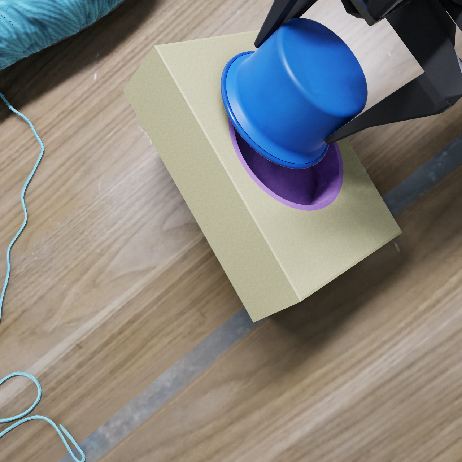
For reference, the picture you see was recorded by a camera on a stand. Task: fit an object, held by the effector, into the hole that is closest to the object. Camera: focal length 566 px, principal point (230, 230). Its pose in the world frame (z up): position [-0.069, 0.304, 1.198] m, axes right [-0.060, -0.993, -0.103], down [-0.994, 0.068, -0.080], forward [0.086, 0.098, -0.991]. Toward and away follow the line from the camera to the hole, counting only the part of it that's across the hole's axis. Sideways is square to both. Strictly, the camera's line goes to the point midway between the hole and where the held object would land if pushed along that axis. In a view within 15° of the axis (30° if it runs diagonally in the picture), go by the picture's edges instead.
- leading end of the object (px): (276, 110)
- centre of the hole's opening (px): (289, 144)
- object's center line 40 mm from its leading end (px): (319, 71)
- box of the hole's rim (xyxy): [234, 87, 339, 204]
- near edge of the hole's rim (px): (255, 175)
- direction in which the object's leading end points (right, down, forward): [-0.54, 0.38, 0.75]
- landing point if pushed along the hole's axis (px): (266, 118)
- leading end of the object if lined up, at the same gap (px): (299, 136)

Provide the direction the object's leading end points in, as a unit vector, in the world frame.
[-0.28, 0.64, -0.72]

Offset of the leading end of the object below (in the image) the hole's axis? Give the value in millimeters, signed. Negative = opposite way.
-22

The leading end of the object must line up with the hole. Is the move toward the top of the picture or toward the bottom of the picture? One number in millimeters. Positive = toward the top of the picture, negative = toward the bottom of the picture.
-22

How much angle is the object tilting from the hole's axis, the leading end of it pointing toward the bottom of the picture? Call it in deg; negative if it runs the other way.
0

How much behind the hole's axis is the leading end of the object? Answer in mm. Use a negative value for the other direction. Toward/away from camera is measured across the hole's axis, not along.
-1

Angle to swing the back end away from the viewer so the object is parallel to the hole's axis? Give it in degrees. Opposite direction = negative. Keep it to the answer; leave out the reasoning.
0

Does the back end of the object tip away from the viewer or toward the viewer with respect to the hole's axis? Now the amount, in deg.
0°
